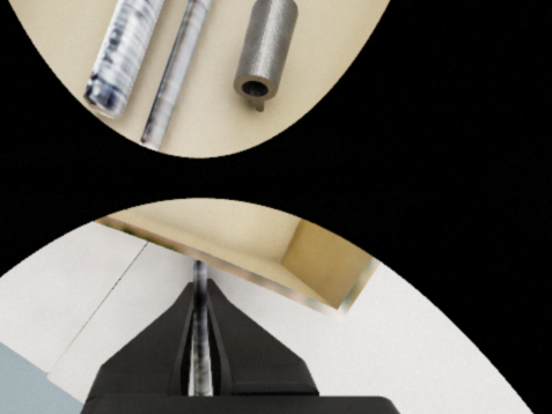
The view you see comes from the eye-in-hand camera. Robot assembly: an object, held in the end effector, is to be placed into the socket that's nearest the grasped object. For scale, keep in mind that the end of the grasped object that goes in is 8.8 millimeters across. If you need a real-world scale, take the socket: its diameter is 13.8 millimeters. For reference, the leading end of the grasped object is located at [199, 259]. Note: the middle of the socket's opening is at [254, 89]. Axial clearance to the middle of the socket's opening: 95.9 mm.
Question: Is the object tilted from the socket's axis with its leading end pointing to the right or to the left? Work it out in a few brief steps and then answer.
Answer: Leading end at [199, 259]
50 mm back along its center line: [200, 343]
If it were straight, that would be at [179, 337]
The difference has a component of 22.0 px to the right
At about 1.67 px/mm, that's 22.0 / 1.67 = 13.2 mm
Its back end leans asin(13.2 / 50) = 15° that way, so its leading end points to the left
Final answer: Left
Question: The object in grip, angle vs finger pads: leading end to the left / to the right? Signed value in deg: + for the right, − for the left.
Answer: -1
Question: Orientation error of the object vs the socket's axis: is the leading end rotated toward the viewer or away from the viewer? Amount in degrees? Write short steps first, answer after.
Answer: If it were straight, the object would be seen about 103° from end-on
It's seen about 99° from end-on
Its back end leans 103 - 99 = 4° toward the viewer, so its leading end points away from the viewer
Final answer: Away, 4°
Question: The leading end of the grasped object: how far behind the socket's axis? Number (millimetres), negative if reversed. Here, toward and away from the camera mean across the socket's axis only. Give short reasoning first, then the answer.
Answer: Leading end at [199, 259], socket at [254, 89]
Gap along the axis ≈ 95.9 mm
Pushed straight in, it lands at [241, 93]
Its miss has a component of 7.1 px away from the viewer
Scale that way ≈ 1.04 px/mm
Offset = 7.1 / 1.04 = 6.8 mm
Final answer: 6.8
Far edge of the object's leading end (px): [200, 258]
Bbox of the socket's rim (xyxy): [241, 80, 268, 96]
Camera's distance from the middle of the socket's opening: 13.8 cm
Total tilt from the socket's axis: 16°
